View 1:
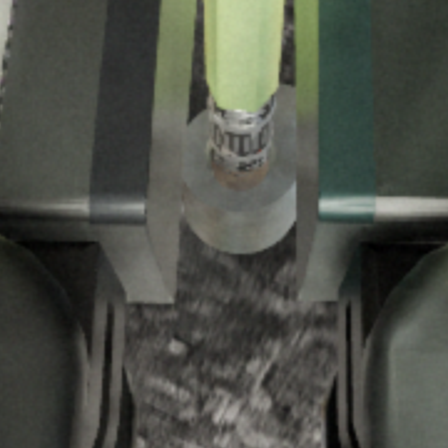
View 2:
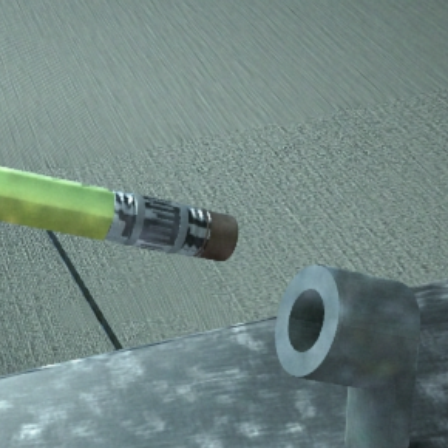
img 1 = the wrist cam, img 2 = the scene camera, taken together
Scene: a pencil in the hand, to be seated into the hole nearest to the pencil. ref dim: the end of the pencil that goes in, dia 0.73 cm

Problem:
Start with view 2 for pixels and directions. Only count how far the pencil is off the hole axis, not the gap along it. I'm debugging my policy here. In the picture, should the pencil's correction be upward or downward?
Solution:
Downward
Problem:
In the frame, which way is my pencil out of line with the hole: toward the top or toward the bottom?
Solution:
top
